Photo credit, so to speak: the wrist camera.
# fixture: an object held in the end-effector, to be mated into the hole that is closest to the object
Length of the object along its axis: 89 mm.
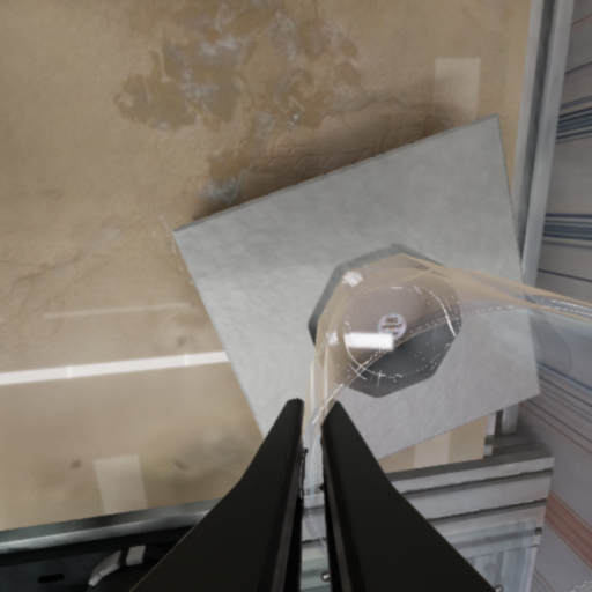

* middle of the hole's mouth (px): [387, 324]
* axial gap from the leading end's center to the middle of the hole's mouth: 8.2 mm
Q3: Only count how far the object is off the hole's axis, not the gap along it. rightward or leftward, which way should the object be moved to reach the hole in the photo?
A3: rightward
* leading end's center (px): [390, 323]
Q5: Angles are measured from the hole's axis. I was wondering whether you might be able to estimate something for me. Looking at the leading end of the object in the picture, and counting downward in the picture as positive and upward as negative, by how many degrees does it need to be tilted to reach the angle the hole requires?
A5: +3°
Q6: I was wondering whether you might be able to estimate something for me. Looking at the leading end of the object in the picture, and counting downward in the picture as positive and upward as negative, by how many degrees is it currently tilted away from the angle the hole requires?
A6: -3°
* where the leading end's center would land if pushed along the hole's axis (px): [383, 318]
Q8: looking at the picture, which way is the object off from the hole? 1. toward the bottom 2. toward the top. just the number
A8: 2
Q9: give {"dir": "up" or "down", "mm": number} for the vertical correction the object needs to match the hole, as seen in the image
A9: {"dir": "down", "mm": 3.4}
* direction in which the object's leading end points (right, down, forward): [0.01, -0.30, 0.95]
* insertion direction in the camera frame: [-0.15, -0.25, 0.96]
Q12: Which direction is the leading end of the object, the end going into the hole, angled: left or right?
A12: right
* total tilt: 10 degrees
